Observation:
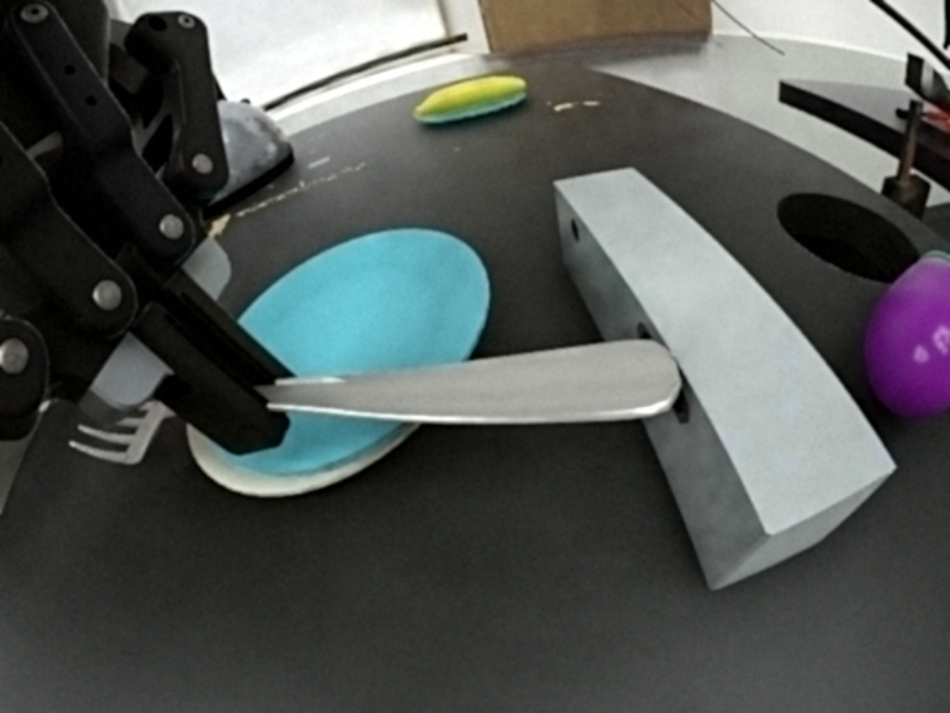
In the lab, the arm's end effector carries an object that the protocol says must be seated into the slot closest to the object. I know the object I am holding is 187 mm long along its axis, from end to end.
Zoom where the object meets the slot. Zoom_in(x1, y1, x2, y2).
zoom_in(290, 140, 810, 660)
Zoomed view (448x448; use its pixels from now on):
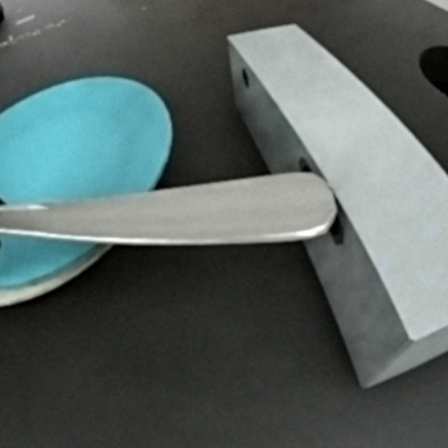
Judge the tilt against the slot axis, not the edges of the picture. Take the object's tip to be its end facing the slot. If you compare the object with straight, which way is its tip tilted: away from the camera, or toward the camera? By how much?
Toward the camera, 10 degrees
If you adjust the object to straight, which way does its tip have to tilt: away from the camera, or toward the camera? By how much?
Away from the camera, 10 degrees
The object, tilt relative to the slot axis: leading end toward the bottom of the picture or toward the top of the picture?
down
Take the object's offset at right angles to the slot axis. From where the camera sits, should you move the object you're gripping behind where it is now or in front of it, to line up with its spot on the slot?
Behind
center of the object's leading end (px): (333, 199)
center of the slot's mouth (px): (319, 198)
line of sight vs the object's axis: 78°
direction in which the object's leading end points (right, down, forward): [0.96, -0.11, -0.26]
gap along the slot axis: 2 mm
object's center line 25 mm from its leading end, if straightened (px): (203, 233)
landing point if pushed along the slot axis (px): (343, 196)
